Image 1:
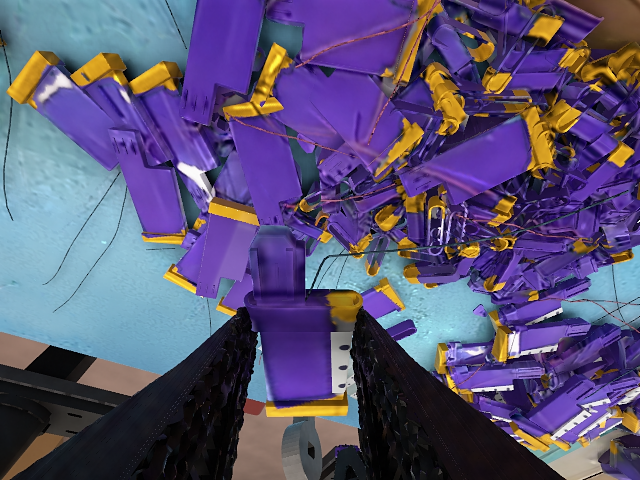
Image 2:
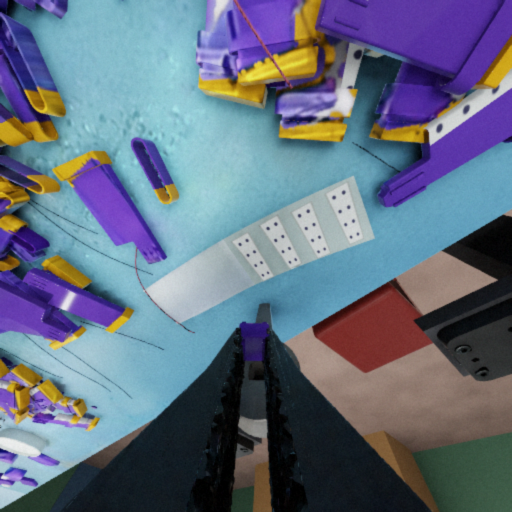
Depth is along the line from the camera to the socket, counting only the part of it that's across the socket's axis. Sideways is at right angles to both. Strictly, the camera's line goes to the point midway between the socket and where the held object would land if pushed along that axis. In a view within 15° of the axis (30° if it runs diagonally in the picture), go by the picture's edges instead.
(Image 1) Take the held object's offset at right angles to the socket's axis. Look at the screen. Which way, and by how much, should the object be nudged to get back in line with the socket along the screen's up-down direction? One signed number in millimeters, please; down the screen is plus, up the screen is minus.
-7 mm

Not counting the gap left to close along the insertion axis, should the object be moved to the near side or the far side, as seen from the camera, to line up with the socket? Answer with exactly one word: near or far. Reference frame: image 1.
far

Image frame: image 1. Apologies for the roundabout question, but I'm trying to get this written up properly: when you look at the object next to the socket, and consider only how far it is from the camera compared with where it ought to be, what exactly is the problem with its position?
It's too close to the camera

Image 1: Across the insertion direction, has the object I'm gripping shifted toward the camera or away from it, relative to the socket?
It has shifted toward the camera.

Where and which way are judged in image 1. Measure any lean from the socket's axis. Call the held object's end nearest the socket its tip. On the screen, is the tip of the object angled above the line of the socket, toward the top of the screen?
Yes

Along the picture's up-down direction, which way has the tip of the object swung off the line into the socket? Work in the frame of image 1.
Upward

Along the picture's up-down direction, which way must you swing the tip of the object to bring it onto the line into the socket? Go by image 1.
Downward
